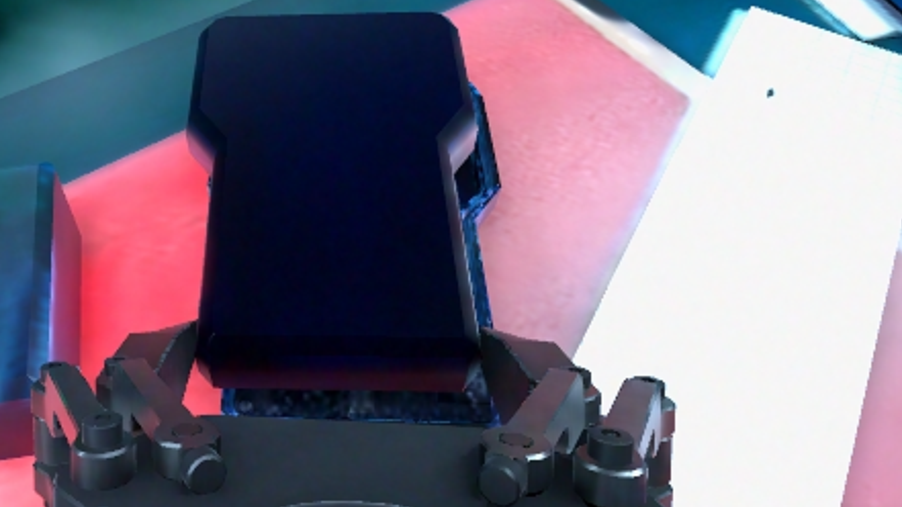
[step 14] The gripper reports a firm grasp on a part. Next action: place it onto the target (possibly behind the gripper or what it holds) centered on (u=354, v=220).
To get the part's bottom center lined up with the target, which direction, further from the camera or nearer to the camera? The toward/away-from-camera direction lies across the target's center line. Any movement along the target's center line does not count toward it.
nearer
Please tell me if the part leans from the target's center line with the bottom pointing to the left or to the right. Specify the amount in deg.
right, 0.6°
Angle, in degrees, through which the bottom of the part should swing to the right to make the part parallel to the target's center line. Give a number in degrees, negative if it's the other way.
-0.6
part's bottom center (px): (330, 191)
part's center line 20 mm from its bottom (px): (330, 154)
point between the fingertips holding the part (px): (334, 328)
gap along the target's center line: 6.4 mm
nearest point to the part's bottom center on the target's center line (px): (355, 210)
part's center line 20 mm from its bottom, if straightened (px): (331, 154)
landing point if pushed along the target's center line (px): (329, 202)
